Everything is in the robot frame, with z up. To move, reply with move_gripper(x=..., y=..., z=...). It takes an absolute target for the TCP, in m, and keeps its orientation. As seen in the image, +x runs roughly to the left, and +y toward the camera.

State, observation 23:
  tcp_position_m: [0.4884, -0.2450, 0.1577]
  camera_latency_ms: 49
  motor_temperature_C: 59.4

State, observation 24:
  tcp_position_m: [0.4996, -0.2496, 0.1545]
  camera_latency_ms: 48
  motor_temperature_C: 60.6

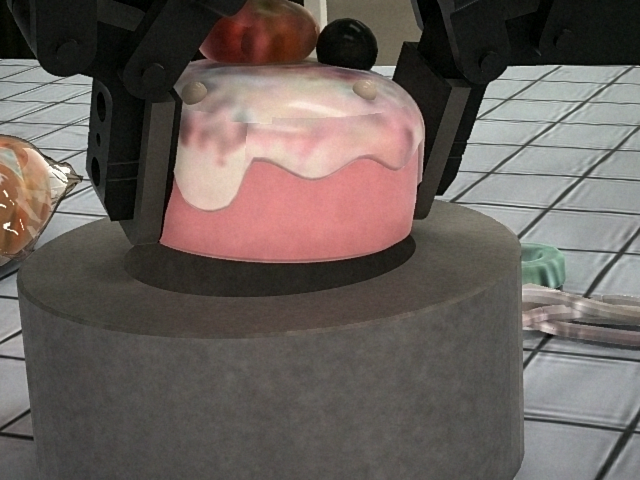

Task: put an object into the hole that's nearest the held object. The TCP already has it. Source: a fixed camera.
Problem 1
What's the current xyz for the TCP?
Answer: [0.4996, -0.2496, 0.1545]

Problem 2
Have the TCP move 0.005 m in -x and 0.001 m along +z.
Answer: move_gripper(x=0.4946, y=-0.2496, z=0.1555)

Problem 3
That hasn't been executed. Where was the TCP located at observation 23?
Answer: [0.4884, -0.2450, 0.1577]

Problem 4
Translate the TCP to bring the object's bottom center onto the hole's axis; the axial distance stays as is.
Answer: move_gripper(x=0.5001, y=-0.2546, z=0.1545)
